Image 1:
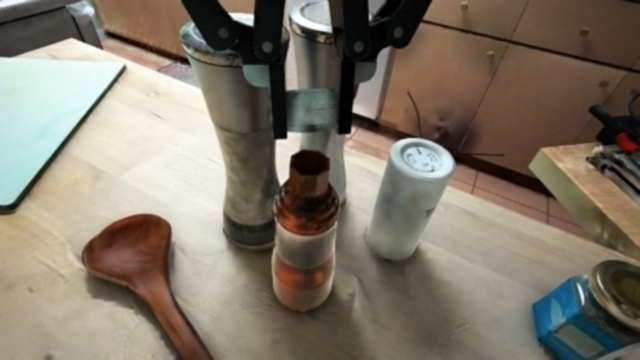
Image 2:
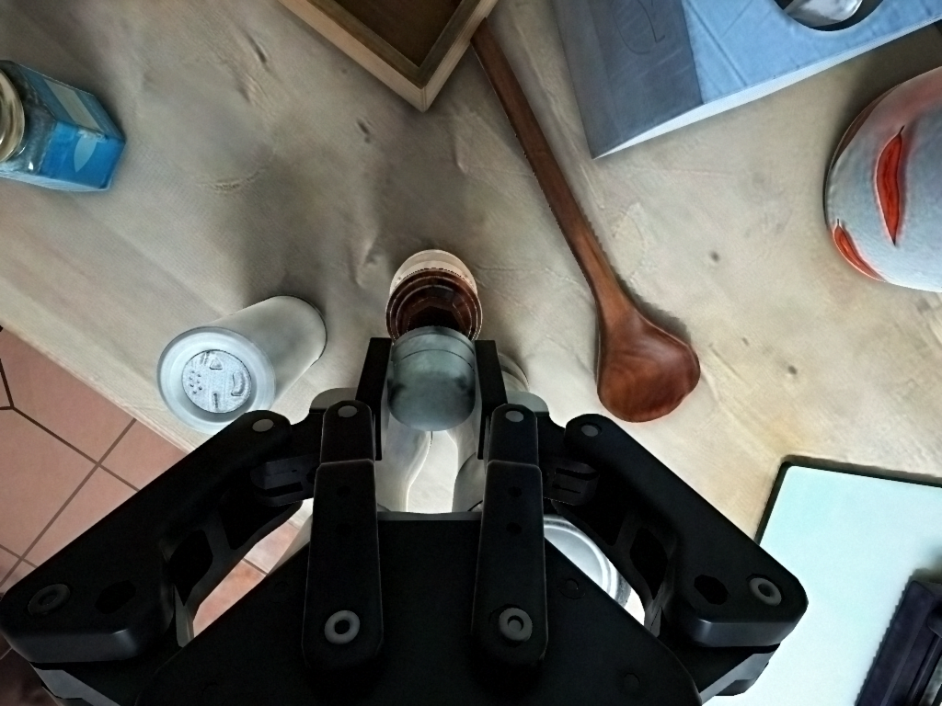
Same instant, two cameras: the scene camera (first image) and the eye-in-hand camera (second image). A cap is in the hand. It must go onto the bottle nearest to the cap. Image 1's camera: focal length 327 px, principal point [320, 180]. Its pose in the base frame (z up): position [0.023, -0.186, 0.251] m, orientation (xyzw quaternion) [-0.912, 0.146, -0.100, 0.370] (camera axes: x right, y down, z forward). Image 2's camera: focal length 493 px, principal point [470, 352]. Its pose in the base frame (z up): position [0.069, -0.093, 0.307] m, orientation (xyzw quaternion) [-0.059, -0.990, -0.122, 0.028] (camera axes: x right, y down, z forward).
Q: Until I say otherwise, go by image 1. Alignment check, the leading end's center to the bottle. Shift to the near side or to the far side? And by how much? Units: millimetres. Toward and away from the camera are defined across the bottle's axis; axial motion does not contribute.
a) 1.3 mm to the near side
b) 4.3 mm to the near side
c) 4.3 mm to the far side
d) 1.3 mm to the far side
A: b
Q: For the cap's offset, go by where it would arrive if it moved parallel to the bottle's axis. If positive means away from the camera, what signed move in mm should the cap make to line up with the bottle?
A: -4.3 mm
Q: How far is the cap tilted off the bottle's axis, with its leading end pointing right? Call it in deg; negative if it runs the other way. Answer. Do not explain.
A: +6
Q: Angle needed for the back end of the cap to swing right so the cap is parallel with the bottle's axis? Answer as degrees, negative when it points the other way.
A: +6
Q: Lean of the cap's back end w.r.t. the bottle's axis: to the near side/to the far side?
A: Far side
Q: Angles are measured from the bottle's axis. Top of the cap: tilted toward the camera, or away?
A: Away
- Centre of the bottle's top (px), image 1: [310, 162]
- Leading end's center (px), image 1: [310, 128]
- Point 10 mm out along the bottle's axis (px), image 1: [310, 149]
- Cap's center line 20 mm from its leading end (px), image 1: [309, 90]
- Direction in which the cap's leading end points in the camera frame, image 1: [0.02, 0.95, 0.30]
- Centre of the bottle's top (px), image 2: [433, 334]
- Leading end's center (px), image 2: [433, 359]
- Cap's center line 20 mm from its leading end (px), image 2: [431, 403]
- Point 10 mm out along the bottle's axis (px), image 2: [433, 339]
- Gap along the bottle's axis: 20.6 mm
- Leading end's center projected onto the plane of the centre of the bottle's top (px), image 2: [433, 345]
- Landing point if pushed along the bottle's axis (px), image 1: [308, 157]
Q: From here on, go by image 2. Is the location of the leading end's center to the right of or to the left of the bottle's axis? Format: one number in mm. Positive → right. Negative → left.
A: -0.2
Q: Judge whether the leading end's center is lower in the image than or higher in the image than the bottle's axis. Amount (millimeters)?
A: Lower, 4.4 mm
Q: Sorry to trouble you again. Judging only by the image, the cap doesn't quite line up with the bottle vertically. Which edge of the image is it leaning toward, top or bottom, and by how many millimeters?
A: Bottom, 4.4 mm
